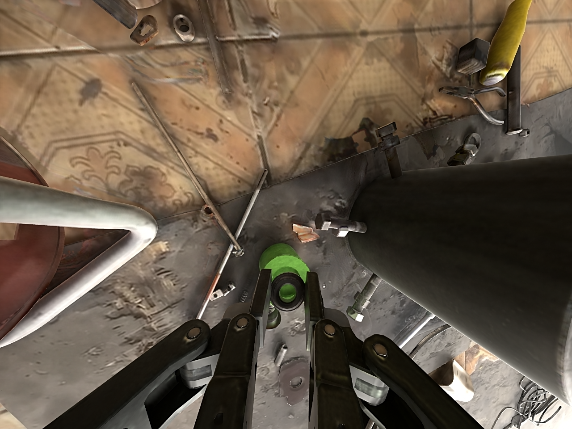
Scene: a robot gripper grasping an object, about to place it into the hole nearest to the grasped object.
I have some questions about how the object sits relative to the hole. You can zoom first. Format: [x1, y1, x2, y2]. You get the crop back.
[240, 250, 340, 350]
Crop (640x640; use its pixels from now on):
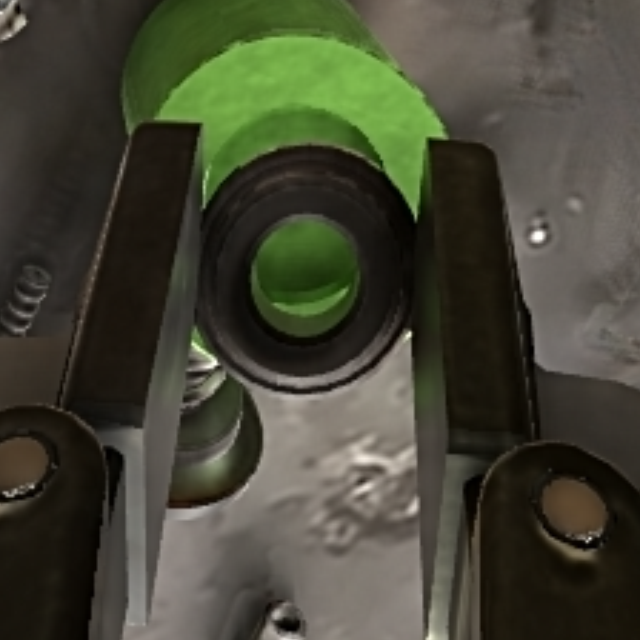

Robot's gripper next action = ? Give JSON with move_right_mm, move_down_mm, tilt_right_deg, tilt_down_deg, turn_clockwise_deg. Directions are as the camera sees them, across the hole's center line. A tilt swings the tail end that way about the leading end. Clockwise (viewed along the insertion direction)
{"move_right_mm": -1.7, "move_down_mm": 0.0, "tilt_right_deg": 0, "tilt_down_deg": 3, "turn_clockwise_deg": 0}

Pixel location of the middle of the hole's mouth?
(295, 203)

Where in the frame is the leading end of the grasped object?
(305, 259)

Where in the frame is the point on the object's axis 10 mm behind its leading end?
(305, 278)

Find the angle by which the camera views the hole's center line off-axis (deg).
11

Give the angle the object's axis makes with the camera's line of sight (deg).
10

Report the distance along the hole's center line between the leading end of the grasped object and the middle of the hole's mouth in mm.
Unclear from nearly end-on: probably 25 to 43 mm. A side view would settle it.

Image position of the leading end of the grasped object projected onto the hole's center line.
(289, 259)

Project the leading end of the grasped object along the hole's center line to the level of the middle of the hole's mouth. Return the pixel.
(307, 204)
